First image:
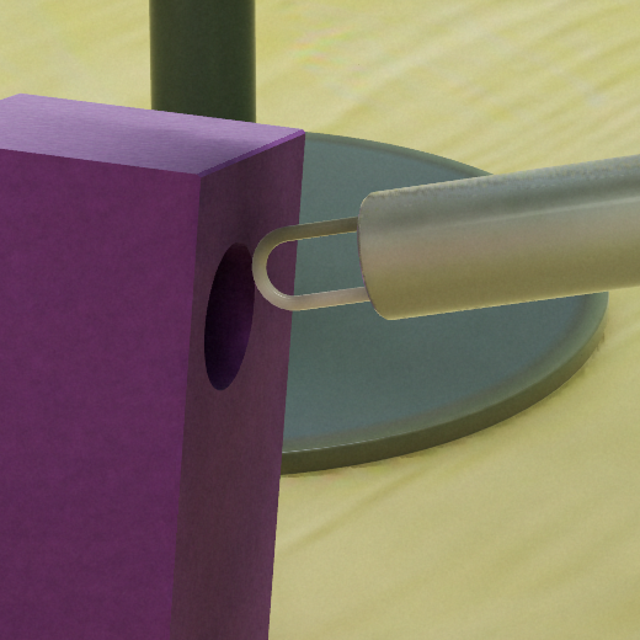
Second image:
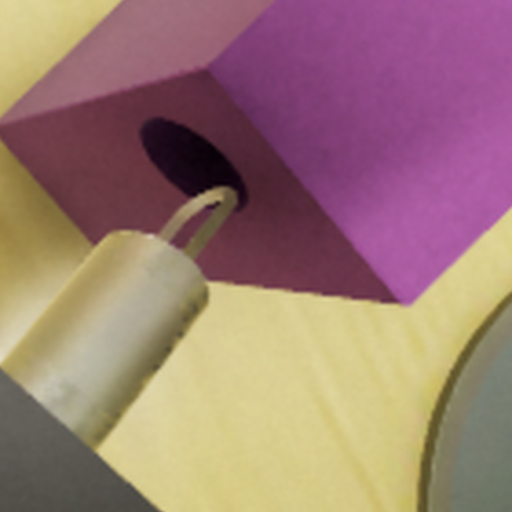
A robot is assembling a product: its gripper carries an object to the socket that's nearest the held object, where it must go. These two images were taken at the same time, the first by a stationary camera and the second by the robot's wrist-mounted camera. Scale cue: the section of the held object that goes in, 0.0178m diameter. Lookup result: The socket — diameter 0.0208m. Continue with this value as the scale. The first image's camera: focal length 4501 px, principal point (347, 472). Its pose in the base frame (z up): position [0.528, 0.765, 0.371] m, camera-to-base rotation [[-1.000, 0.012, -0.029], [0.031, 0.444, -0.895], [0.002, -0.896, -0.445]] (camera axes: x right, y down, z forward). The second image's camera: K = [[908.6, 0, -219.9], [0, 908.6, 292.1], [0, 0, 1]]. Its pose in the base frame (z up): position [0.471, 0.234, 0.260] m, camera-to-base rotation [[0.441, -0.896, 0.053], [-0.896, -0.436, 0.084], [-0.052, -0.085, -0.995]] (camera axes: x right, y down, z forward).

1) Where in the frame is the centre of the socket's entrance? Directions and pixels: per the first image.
(229, 316)
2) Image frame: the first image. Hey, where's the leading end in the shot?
(252, 274)
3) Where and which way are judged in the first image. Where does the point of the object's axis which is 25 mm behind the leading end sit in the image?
(422, 250)
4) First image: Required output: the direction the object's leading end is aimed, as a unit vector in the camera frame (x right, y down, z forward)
[-0.94, 0.12, 0.32]
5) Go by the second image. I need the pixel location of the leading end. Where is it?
(220, 190)
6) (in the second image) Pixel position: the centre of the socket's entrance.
(191, 166)
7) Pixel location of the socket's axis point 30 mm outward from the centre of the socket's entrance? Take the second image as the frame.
(58, 294)
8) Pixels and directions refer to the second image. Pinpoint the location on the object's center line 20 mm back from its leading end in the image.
(149, 279)
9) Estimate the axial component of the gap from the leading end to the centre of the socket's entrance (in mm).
1.6 mm
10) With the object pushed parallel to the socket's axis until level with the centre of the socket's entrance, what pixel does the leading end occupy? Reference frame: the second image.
(227, 182)
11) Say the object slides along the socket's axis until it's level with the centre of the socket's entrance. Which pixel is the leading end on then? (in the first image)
(241, 272)
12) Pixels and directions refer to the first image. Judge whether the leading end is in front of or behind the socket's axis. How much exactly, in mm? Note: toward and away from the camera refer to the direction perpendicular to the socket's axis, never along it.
Behind, 2.7 mm
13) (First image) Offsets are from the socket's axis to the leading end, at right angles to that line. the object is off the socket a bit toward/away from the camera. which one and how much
away, 2.7 mm
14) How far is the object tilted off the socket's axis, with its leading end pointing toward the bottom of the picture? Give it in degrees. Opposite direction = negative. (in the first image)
+14.9
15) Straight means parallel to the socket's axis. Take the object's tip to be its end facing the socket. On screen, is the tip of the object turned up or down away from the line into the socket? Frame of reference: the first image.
down
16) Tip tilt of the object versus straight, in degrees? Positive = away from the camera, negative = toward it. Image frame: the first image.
+2.6°
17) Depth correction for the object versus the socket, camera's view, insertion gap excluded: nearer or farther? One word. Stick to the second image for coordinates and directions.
farther
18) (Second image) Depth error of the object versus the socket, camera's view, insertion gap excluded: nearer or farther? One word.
nearer
